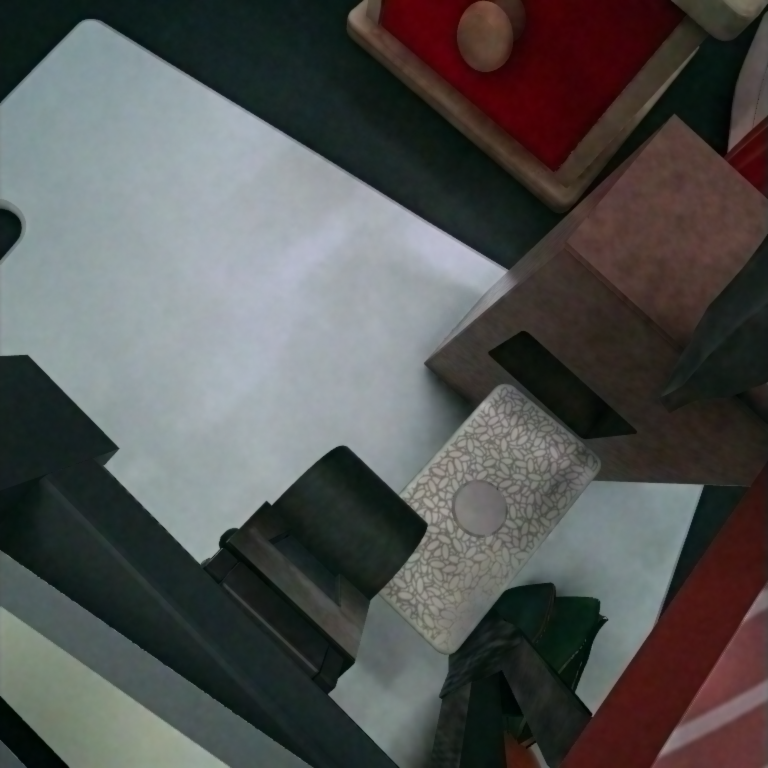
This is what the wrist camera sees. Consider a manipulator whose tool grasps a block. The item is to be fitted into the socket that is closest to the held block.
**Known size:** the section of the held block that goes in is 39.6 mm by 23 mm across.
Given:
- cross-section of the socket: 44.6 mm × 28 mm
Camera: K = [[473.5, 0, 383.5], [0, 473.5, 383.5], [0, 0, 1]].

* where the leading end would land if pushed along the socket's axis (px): (557,406)
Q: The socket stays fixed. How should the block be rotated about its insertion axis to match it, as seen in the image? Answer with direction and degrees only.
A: clockwise 10.5 degrees
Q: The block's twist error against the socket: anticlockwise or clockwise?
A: The twist error is anticlockwise.
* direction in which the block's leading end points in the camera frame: [0.67, -0.71, 0.23]
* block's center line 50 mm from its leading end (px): (444,546)
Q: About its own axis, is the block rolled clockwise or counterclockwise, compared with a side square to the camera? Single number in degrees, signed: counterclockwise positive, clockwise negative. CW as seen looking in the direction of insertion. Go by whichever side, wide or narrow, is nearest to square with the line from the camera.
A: -7.9
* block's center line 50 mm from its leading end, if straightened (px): (448,550)
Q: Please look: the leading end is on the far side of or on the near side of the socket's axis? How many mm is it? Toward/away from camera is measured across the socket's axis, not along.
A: far side, 9.8 mm
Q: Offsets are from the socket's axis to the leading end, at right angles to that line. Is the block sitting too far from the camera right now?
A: Yes
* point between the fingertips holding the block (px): (422,552)
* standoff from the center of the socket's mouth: 8.9 mm
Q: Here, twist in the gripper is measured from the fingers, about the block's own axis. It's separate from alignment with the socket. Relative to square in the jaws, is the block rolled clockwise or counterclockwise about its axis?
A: counterclockwise
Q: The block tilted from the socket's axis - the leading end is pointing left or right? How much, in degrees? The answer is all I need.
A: right, 2.0°
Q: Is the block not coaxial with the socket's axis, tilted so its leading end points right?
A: yes
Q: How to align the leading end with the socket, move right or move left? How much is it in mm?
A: left, 3.3 mm
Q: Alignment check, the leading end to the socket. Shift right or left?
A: left
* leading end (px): (542,426)
